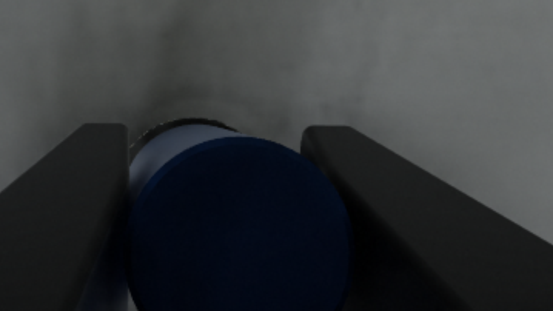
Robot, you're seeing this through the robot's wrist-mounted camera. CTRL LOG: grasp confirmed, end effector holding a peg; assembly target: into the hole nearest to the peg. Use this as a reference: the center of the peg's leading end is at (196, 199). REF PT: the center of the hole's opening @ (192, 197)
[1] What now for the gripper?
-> Tilt the peg's tail end 7° toward the bottom of the picture, pivoting on its leading end. Then slide it straight in.
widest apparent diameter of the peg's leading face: 151 px
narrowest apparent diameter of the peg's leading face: 148 px
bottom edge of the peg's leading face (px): (197, 274)
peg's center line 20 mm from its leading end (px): (210, 215)
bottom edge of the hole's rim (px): (192, 276)
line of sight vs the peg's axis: 6°
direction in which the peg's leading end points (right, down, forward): [-0.03, 0.10, 0.99]
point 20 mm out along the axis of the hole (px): (208, 240)
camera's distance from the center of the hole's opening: 13.9 cm

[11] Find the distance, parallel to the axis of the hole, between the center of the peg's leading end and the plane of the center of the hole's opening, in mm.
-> Hard to tell when looking along the axis: probably 0 to 10 mm. A side view would settle it.
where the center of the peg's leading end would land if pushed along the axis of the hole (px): (195, 195)
